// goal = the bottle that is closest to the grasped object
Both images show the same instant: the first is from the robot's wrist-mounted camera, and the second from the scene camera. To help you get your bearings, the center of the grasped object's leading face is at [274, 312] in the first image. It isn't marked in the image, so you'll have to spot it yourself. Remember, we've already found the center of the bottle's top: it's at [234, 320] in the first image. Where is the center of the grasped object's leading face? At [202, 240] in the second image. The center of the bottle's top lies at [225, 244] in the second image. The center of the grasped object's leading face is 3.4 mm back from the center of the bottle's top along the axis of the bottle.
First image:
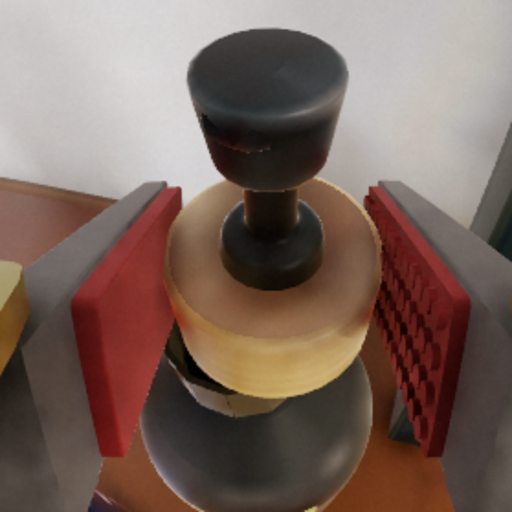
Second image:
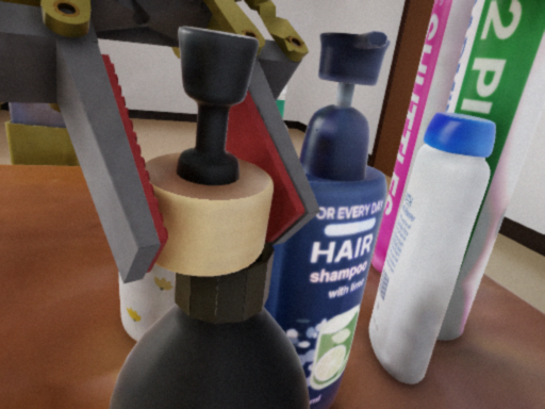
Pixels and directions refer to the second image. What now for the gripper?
Tilt the grasped object's top 5 deg away from the camera, pivoting on its bottom. Shift the grasped object 7.1 mm right and 4.0 mm away from the camera. Then slide it straight on.
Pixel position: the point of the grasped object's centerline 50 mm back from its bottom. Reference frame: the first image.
[268, 114]
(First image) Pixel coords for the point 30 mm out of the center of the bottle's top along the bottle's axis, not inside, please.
[216, 243]
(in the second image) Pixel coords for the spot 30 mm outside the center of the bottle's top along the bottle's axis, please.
[232, 153]
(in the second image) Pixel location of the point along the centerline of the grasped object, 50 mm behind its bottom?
[217, 67]
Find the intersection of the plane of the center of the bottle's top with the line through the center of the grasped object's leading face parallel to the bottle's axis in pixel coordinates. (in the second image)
[202, 249]
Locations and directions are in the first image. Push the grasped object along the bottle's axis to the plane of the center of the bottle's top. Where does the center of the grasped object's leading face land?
[274, 319]
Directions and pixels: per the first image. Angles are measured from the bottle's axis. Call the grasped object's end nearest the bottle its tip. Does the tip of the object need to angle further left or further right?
Further right
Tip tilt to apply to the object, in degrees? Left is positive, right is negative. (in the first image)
-2°
